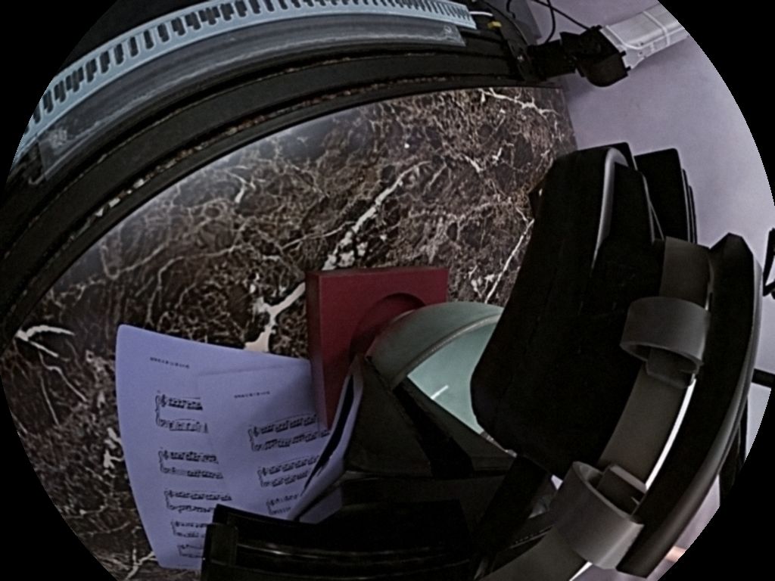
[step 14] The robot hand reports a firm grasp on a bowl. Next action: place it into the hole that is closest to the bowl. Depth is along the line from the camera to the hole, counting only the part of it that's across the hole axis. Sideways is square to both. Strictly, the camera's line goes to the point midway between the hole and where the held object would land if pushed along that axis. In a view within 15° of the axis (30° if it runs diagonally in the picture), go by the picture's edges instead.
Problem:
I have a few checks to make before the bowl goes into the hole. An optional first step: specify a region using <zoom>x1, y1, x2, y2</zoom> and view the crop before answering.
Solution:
<zoom>320, 220, 580, 480</zoom>
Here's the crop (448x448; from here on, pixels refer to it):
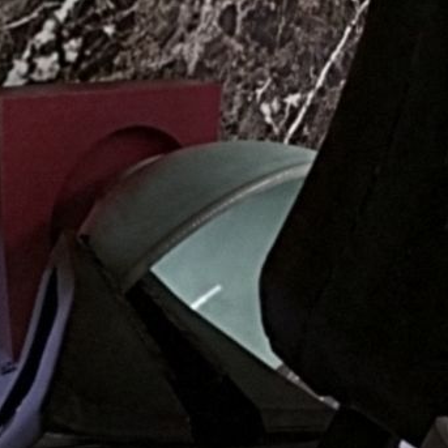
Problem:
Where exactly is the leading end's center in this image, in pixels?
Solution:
(151, 216)
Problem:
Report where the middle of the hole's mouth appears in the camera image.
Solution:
(130, 216)
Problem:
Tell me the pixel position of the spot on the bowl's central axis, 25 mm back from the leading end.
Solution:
(183, 257)
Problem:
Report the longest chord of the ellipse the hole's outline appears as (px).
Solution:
181
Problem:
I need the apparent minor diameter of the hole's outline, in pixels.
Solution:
134
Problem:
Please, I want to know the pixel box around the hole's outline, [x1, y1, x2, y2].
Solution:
[49, 125, 194, 298]
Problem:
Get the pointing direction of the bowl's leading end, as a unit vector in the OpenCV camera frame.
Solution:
[-0.40, -0.44, 0.81]
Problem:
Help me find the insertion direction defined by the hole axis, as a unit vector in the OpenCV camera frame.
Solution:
[-0.58, -0.17, 0.80]
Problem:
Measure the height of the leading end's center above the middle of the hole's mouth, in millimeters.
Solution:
11
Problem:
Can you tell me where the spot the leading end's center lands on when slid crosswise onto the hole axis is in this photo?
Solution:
(146, 225)
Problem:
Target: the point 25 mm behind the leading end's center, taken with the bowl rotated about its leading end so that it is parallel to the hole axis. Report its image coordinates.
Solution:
(196, 238)
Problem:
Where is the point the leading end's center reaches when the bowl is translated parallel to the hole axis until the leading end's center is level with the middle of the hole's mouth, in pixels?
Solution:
(135, 208)
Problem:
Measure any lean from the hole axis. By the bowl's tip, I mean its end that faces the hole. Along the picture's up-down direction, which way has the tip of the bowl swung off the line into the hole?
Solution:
Upward
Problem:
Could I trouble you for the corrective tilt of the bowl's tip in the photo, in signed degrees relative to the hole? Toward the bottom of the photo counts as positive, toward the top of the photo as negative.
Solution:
+18°
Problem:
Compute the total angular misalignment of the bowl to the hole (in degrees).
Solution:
18
